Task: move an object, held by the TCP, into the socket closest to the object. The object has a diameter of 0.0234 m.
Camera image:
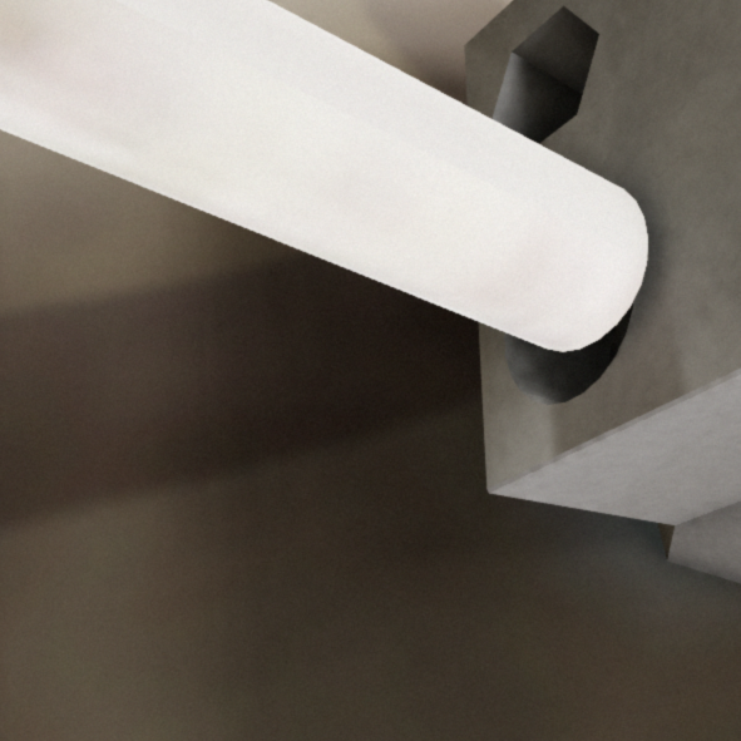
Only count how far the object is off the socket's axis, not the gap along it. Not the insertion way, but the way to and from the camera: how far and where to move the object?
3.6 mm farther from the camera

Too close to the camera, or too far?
Too close.

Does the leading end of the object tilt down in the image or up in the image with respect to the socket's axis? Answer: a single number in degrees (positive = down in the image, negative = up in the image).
1

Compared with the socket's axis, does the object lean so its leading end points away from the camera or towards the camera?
Away

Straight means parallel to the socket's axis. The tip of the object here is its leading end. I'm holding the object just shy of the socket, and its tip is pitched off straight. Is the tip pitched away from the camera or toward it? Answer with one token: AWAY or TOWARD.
AWAY

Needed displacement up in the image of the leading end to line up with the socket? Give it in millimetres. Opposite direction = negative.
-6.3

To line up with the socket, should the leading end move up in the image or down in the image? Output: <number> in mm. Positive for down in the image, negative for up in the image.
6.3

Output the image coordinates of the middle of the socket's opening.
(565, 311)

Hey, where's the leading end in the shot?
(581, 267)

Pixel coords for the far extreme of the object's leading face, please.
(528, 247)

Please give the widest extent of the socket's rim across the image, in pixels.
191

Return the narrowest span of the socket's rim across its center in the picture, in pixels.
119

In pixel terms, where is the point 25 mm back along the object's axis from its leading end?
(436, 200)

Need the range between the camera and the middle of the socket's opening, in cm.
12.9 cm

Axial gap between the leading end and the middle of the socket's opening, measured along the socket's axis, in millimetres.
3.0 mm

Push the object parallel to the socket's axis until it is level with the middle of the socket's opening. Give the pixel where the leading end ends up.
(597, 274)
